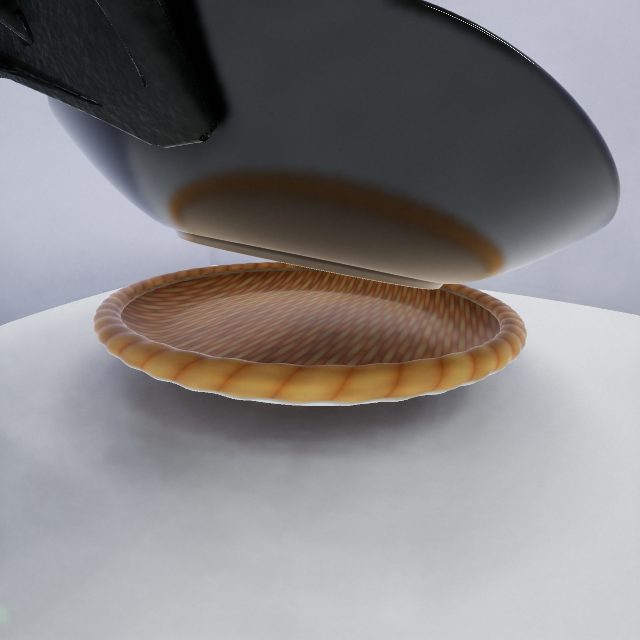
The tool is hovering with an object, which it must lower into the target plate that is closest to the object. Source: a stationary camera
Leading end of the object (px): [309, 256]
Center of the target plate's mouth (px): [312, 285]
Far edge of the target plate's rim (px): [312, 262]
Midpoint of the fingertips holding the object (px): [165, 129]
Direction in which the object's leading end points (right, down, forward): [-0.20, 0.95, 0.23]
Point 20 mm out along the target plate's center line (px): [314, 240]
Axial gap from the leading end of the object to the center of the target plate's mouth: 13.9 mm
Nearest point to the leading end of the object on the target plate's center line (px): [314, 254]
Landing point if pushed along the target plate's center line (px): [308, 291]
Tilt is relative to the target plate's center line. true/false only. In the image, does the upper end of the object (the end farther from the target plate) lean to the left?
false
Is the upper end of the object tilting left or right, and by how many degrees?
Right, 9.4 degrees
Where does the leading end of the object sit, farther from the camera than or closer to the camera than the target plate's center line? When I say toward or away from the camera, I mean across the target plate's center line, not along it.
Closer
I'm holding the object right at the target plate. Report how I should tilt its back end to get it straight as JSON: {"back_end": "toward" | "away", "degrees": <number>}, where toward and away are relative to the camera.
{"back_end": "toward", "degrees": 2.8}
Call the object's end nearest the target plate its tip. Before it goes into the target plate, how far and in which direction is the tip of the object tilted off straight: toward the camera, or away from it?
2.8° toward the camera
